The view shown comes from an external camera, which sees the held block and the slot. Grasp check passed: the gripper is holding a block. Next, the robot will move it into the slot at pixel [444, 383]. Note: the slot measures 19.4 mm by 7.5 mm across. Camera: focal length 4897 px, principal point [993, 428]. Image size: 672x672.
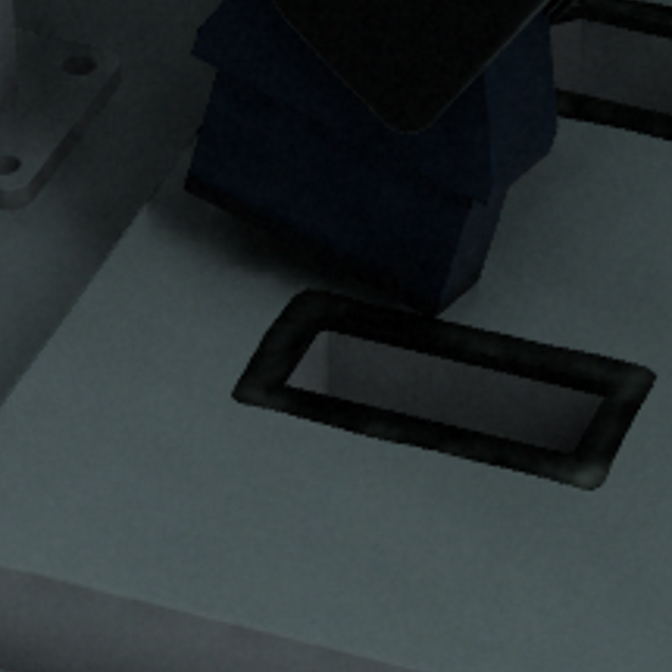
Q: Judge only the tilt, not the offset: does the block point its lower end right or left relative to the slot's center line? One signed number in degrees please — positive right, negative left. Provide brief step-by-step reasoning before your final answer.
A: Lower end at [331, 235]
10 mm back along its center line: [372, 103]
If it were straight, that would be at [330, 105]
The difference has a component of 41.7 px right
At about 16.33 px/mm, that's 41.7 / 16.33 = 2.6 mm
Its tail end leans asin(2.6 / 10) = 15° that way, so its lower end points left
Final answer: -15
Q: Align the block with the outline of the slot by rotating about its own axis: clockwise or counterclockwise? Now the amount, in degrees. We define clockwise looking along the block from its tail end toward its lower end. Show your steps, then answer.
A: Across its lower end, its midline runs from [207, 170] to [456, 300]
Matched to the slot, that would run from [199, 178] to [463, 292]
So it's rolled about 7° clockwise
Final answer: Counterclockwise, 7 deg
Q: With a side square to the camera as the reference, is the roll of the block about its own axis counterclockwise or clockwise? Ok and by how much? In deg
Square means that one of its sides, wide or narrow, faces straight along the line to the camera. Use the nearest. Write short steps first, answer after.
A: Across its lower end, its midline runs from [207, 170] to [456, 300]
Square to the camera, that would run from [190, 191] to [470, 278]
So it's rolled about 19° clockwise
Final answer: Clockwise, 19 deg
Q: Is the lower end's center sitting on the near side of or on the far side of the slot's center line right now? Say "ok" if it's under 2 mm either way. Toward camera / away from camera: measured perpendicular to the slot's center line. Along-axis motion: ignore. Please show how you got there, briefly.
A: Lower end at [331, 235], slot at [444, 383]
Gap along the axis ≈ 3.2 mm
Pushed straight in, it lands at [331, 276]
Its miss has a component of 107.3 px to the far side
Scale that way ≈ 9.84 px/mm
Offset = 107.3 / 9.84 = 10.9 mm
Final answer: Far side
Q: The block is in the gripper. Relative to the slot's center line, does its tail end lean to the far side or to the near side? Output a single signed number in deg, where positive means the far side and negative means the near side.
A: 4
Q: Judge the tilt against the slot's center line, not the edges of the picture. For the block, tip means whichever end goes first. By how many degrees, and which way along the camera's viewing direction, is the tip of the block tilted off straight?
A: 4° toward the camera
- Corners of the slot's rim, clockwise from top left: [320, 313], [613, 383], [572, 455], [274, 383]
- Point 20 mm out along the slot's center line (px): [447, 119]
